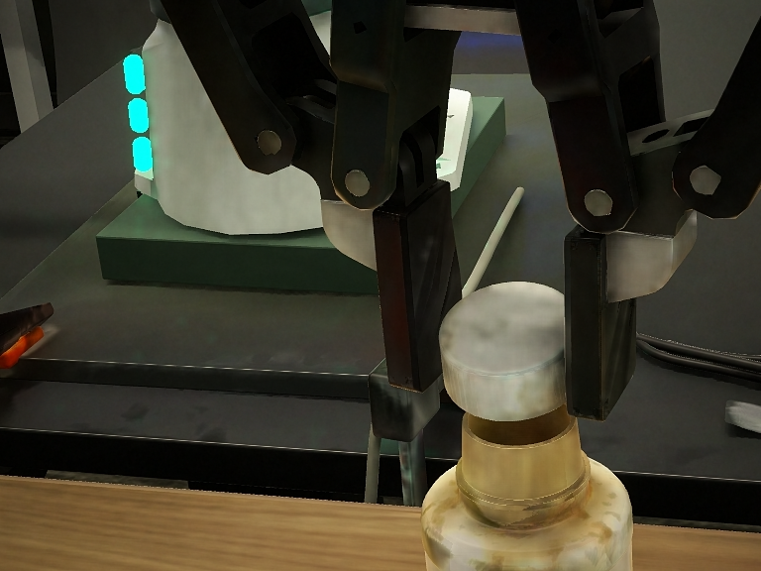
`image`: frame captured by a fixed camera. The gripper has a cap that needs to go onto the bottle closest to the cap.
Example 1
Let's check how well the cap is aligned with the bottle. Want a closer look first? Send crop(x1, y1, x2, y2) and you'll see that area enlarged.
crop(360, 260, 610, 510)
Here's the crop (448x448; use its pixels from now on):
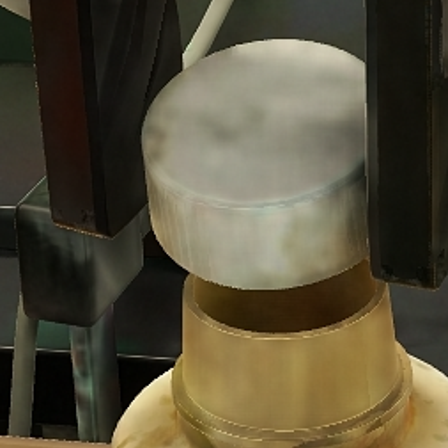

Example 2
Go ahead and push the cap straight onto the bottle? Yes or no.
No. Tilt the cap's top 4 deg right and 15 deg to the far side, pivoting on its lower end. Move the cap 2 mm to the near side. Then guide it straight on.

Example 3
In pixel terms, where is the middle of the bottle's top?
[284, 283]

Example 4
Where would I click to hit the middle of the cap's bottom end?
[278, 200]

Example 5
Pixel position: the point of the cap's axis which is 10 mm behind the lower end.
[266, 131]

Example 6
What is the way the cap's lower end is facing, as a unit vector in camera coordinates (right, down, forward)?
[0.18, 0.76, 0.62]

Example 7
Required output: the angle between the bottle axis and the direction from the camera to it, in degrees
60

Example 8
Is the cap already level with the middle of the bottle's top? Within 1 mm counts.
no

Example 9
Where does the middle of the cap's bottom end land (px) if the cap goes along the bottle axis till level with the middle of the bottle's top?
[283, 275]

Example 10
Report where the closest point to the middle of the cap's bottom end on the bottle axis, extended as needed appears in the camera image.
[279, 208]

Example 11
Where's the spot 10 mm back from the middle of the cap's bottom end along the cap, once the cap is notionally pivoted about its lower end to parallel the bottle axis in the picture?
[272, 117]
